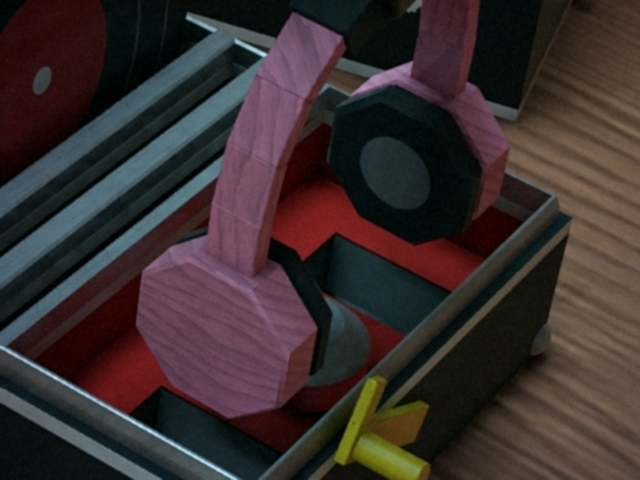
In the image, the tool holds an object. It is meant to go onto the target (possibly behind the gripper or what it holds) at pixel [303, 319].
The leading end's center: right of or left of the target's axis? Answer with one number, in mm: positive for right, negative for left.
3

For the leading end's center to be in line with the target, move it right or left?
left

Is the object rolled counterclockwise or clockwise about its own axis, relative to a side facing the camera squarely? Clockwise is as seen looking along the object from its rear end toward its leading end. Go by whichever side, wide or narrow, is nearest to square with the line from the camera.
clockwise

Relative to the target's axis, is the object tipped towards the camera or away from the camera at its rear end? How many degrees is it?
2.0 degrees towards

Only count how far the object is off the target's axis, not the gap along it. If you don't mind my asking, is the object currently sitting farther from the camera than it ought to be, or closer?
farther

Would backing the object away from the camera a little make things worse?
Yes

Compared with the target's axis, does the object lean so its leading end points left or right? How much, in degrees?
0.4 degrees left

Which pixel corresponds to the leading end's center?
(318, 294)

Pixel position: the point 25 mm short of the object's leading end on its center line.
(331, 223)

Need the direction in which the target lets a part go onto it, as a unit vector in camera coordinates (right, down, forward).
[-0.13, 0.77, 0.63]

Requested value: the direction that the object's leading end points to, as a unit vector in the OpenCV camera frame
[-0.13, 0.75, 0.65]

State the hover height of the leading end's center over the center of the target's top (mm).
9

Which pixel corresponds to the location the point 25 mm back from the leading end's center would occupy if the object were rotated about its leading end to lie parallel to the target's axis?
(330, 221)

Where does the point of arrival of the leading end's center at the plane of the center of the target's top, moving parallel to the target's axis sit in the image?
(314, 318)
